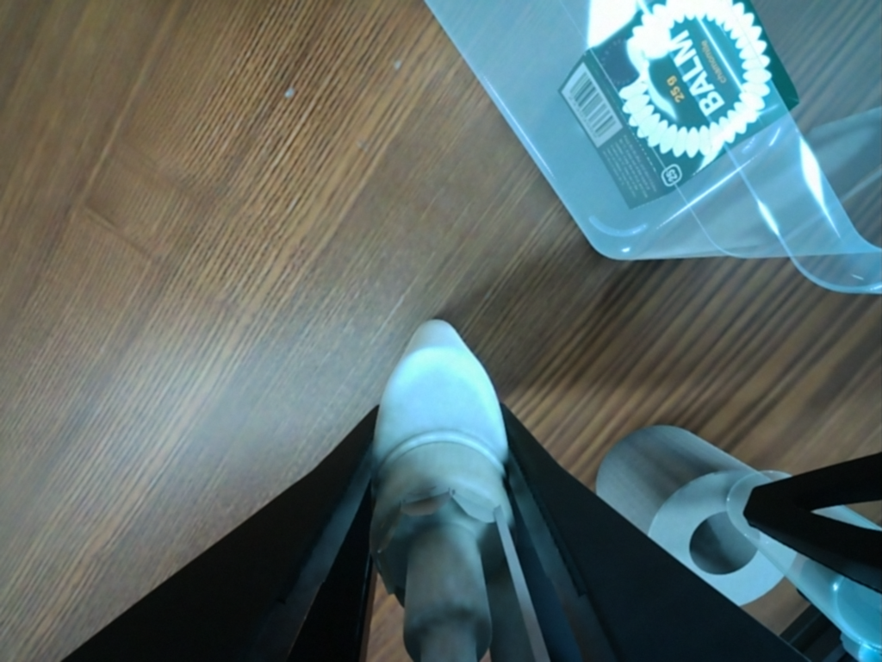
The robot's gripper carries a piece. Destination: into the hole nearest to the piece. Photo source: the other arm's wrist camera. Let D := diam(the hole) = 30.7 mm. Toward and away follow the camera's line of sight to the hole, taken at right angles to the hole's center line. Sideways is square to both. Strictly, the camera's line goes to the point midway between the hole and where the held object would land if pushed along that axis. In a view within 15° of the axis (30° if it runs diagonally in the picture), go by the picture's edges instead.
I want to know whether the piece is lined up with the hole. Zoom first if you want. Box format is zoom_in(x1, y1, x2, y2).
zoom_in(540, 290, 870, 620)
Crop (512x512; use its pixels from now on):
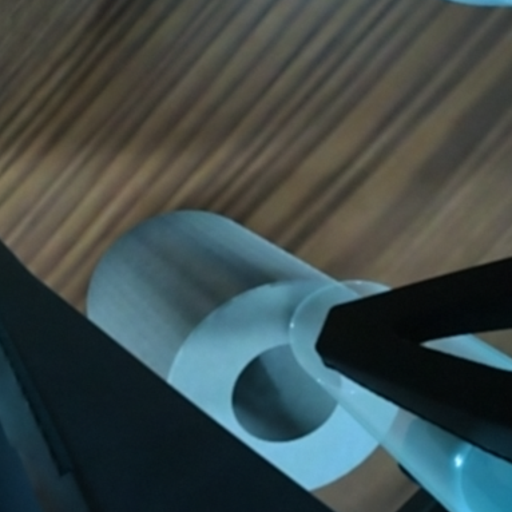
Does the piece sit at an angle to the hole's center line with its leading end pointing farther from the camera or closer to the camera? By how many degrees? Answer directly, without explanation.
Farther, 12°
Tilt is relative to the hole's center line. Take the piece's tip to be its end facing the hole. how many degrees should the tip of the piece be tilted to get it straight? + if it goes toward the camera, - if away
+12°
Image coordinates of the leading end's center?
(357, 337)
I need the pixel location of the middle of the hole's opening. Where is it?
(286, 393)
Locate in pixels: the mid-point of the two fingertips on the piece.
(365, 388)
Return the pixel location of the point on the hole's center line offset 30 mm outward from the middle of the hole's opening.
(413, 507)
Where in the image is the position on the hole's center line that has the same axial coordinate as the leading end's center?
(316, 420)
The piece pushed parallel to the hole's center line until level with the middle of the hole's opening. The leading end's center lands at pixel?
(323, 315)
